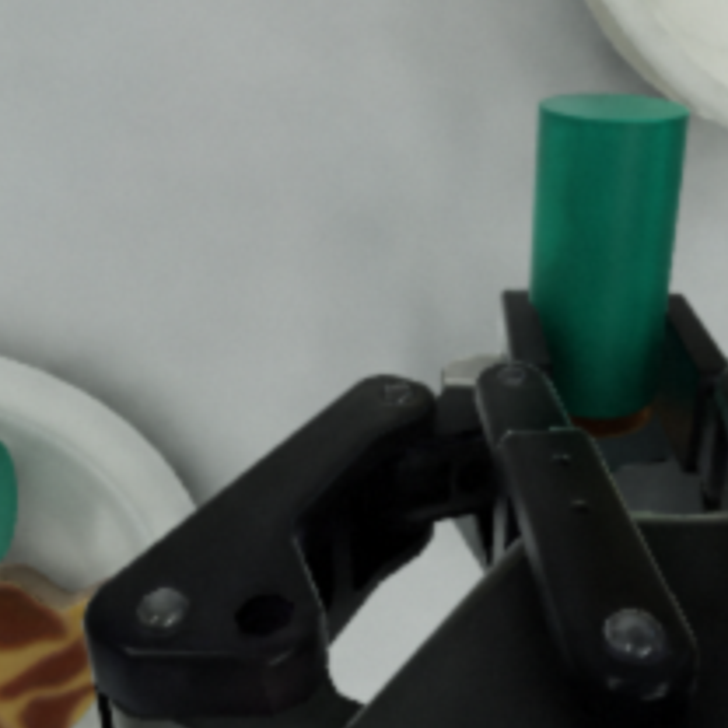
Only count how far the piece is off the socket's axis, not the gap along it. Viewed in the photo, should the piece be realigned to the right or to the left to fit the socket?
Left

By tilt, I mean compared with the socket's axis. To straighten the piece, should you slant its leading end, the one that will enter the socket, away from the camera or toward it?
toward

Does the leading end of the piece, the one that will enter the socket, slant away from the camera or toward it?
away
